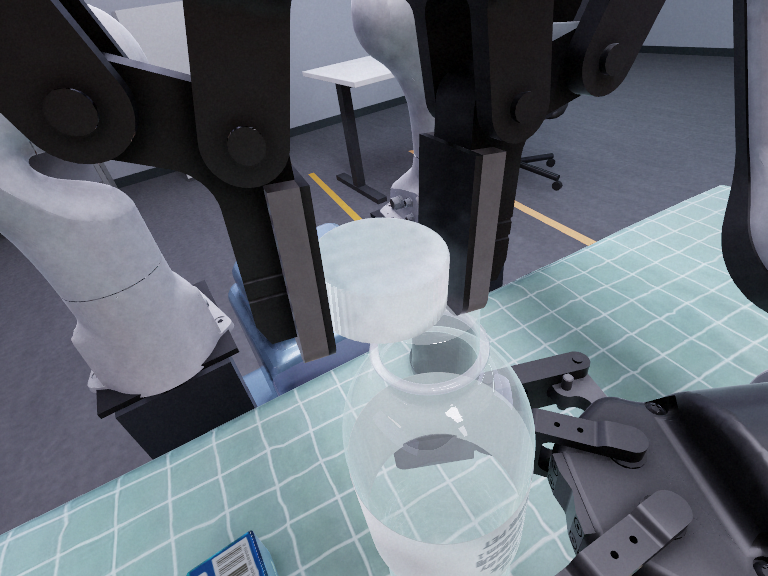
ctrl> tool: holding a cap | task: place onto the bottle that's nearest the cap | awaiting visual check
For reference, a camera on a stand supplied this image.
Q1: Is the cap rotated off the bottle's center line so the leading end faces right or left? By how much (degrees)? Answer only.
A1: Left, 6 degrees

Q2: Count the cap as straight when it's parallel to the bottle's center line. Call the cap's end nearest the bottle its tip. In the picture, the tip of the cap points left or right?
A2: left

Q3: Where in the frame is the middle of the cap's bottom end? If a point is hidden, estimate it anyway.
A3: [381, 298]

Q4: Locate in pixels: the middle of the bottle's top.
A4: [424, 305]

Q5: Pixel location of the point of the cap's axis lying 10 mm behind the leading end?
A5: [380, 262]

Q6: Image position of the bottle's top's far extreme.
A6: [418, 273]

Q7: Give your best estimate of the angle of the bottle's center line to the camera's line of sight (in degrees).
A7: 50 degrees

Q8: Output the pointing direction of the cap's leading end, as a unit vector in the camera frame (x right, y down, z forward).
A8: [0.03, 0.79, 0.61]

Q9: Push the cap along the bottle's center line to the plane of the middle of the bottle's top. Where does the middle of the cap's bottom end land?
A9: [383, 311]
